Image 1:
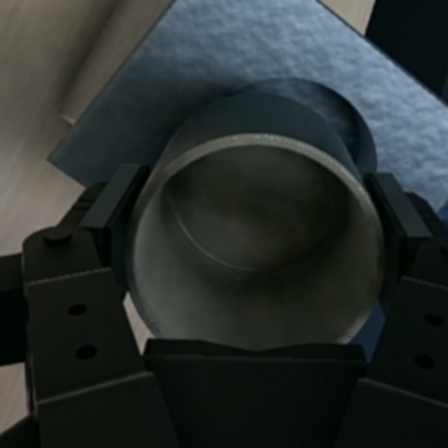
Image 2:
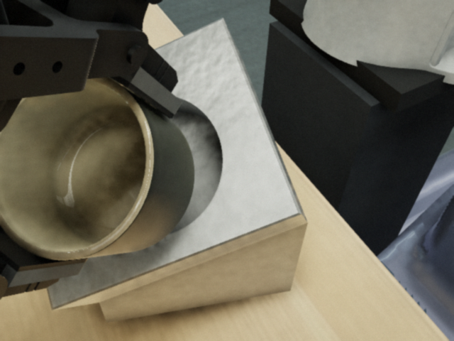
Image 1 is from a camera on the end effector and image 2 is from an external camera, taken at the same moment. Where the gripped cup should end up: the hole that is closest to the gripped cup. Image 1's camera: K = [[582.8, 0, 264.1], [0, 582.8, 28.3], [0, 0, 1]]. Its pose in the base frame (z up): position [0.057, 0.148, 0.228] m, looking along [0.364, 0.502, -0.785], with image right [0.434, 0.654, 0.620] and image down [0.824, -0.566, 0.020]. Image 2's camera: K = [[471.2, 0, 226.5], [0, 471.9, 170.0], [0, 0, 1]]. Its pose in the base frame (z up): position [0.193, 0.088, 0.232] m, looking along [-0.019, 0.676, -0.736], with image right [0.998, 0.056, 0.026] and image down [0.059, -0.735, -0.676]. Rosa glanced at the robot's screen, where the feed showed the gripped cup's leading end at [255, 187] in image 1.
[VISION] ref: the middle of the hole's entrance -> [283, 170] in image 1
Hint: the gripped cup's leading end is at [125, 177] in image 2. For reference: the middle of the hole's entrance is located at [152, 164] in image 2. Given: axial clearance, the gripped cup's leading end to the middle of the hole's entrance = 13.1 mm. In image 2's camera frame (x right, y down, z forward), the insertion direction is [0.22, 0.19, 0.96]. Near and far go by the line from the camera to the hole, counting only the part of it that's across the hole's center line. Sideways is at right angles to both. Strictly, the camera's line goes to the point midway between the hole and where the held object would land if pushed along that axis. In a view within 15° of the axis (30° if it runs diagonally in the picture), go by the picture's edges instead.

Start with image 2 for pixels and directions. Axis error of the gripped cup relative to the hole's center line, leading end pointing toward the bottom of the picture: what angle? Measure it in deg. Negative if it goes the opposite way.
-4
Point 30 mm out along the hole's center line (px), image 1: [296, 215]
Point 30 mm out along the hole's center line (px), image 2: [119, 146]
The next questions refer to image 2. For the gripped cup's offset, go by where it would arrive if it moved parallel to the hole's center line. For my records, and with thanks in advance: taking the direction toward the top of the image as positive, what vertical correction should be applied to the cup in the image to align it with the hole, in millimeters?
+9.0 mm
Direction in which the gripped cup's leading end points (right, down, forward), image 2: [0.26, 0.13, 0.96]
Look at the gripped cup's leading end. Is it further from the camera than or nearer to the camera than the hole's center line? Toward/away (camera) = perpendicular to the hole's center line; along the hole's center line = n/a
Further
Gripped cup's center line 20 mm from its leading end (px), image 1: [255, 220]
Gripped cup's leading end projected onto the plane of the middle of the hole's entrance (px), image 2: [139, 183]
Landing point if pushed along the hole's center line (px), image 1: [253, 170]
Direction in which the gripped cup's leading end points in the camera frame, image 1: [-0.01, -0.14, 0.99]
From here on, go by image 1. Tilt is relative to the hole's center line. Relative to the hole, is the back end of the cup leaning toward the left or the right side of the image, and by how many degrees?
Toward the left side, 4 degrees
